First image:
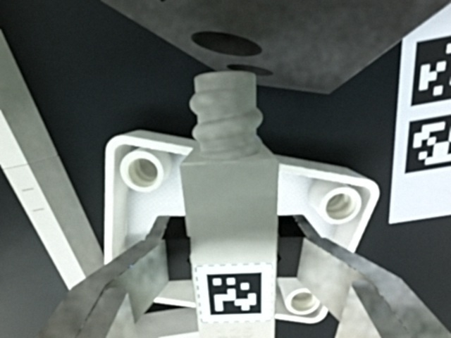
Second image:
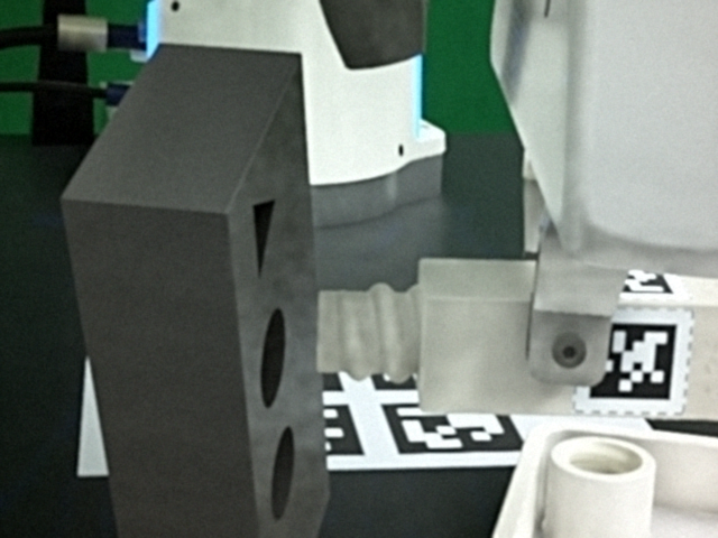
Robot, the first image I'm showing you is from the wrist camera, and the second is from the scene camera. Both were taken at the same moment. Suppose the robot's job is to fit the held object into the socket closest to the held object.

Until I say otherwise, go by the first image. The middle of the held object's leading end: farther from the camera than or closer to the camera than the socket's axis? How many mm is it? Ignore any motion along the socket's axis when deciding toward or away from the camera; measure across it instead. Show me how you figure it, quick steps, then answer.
The first image: leading end at x=224, y=76, socket at x=226, y=45
The second image: leading end at x=317, y=331, socket at x=273, y=358
Let g be the gap along the axis, d the offset away from the first image's camera, and s the offset to the right in the first image
s ≈ 0.9 mm
In the first image it looks 8.6 mm out along the axis: 0.97 g + 0.25 d = 8.6
In the second image it looks -7.7 mm across the axis (down is positive): 0.94 d - 0.34 s = -7.7
Solving: g = 10.9 mm, d = -7.9 mm
Final answer: Closer, 7.9 mm
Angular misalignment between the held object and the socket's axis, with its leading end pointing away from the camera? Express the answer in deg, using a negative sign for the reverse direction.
1
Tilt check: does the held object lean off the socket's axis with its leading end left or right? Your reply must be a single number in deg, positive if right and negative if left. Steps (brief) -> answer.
Leading end at x=224, y=76
50 mm back along its center line: x=231, y=211
If it were straight, that would be at x=205, y=210
The difference has a component of 25.9 px right
At about 2.49 px/mm, that's 25.9 / 2.49 = 10.4 mm
Its back end leans asin(10.4 / 50) = 12° that way, so its leading end points left
Final answer: -12
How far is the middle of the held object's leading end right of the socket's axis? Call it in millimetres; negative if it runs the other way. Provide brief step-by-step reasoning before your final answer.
Leading end at x=224, y=76, socket at x=226, y=45
Gap along the axis ≈ 10.8 mm
Pushed straight in, it lands at x=230, y=39
Its miss has a component of 2.8 px right
Scale that way ≈ 3.02 px/mm
Offset = 2.8 / 3.02 = 0.9 mm
Final answer: 0.9
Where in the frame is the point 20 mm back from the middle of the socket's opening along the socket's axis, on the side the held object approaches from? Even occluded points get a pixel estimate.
x=218, y=104
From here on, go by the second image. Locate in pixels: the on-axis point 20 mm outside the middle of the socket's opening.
x=352, y=366
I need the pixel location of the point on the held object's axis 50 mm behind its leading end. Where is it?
x=520, y=336
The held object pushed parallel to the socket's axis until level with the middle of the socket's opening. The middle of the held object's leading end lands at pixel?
x=275, y=327
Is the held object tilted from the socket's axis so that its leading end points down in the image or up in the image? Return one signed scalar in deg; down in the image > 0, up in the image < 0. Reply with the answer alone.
5
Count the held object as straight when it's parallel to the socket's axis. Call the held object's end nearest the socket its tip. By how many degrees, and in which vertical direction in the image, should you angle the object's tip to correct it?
5° up
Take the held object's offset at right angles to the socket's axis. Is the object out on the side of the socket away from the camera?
No
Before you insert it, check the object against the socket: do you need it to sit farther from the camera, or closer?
Farther
